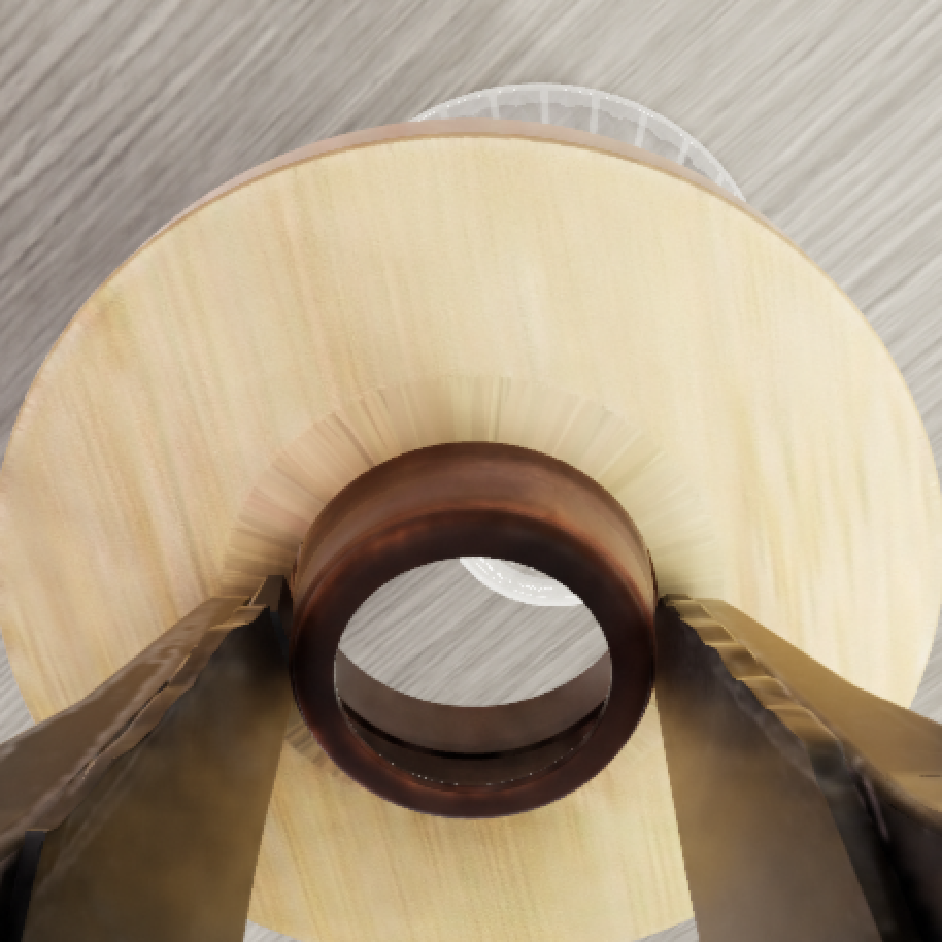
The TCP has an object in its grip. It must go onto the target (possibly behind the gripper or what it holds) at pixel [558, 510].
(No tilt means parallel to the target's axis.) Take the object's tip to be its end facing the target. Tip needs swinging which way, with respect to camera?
Toward the camera.

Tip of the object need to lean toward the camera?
Yes

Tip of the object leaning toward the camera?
No

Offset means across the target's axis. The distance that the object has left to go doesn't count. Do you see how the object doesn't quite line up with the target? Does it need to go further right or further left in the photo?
It needs to go further right.

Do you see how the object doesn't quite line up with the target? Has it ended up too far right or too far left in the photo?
It's ended up too far left.

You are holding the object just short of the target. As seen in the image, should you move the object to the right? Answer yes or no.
Yes

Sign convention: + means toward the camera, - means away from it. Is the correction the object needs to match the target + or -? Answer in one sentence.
The correction is +.

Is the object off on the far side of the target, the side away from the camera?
Yes
